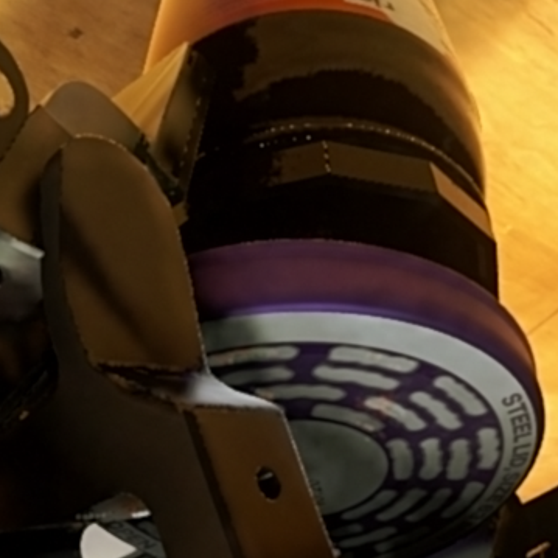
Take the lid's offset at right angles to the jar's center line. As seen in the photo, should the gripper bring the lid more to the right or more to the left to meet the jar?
It should bring it more to the right.
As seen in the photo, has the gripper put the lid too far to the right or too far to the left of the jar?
It has put it too far to the left.
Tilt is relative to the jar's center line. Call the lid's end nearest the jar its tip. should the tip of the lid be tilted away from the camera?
no
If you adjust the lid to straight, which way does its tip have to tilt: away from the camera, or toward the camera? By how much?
Toward the camera, 10 degrees
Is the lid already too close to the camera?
Yes
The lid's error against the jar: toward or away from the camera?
Toward
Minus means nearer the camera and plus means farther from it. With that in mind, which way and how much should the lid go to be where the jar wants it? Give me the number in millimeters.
+4.1 mm
